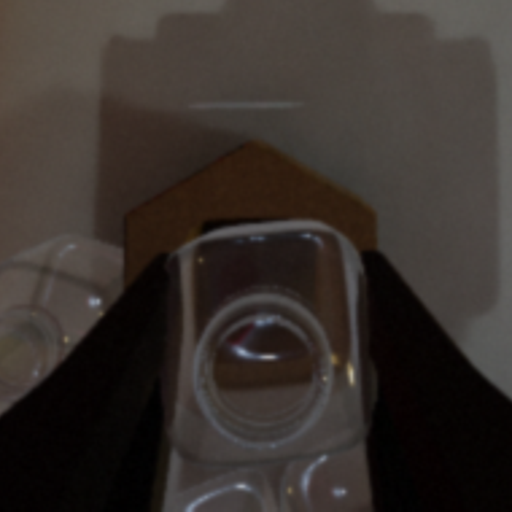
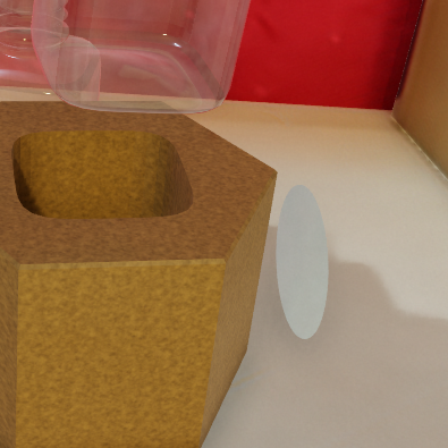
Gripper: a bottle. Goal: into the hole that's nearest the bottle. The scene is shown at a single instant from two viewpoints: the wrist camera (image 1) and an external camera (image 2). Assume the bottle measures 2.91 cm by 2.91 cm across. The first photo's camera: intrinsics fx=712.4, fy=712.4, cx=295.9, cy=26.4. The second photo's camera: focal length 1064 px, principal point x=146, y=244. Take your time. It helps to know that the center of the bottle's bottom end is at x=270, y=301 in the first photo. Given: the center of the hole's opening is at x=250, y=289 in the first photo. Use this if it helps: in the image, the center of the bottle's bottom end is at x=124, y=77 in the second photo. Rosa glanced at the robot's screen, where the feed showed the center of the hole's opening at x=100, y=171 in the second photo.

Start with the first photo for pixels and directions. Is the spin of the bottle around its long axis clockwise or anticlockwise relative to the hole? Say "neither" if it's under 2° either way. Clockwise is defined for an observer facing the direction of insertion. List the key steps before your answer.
Across its leading end, its midline runs from x=197, y=308 to x=343, y=293
Matched to the hole, that would run from x=197, y=302 to x=343, y=300
So it's rolled about 5° anticlockwise
=> anticlockwise
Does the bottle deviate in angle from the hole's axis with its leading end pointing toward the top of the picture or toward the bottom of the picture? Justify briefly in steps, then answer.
Leading end at x=270, y=301
50 mm back along its center line: x=264, y=360
If it were straight, that would be at x=258, y=398
The difference has a component of 37.2 px toward the top of the picture
At about 8.78 px/mm, that's 37.2 / 8.78 = 4.2 mm
Its tail end leans asin(4.2 / 50) = 5° that way, so its leading end points toward the bottom of the picture
=> down
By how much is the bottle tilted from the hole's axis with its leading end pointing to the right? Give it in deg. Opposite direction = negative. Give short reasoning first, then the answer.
Leading end at x=270, y=301
50 mm back along its center line: x=264, y=360
If it were straight, that would be at x=258, y=398
The difference has a component of 5.8 px to the right
At about 8.27 px/mm, that's 5.8 / 8.27 = 0.7 mm
Its tail end leans asin(0.7 / 50) = 1° that way, so its leading end points to the left
=> -1
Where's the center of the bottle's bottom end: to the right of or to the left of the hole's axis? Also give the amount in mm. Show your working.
Leading end at x=270, y=301, hole at x=250, y=289
Gap along the axis ≈ 20.3 mm
Pushed straight in, it lands at x=273, y=279
Its miss has a component of 23.2 px to the right
Scale that way ≈ 4.59 px/mm
Offset = 23.2 / 4.59 = 5.1 mm
=> 5.1 mm right
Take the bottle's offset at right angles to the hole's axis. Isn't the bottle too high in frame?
Yes
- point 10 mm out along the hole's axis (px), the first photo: x=247, y=300
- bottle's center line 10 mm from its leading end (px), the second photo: x=134, y=18
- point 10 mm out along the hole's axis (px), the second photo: x=103, y=120
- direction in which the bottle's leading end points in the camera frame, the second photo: [-0.17, 0.82, 0.55]
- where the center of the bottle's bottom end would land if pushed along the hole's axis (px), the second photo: x=116, y=186
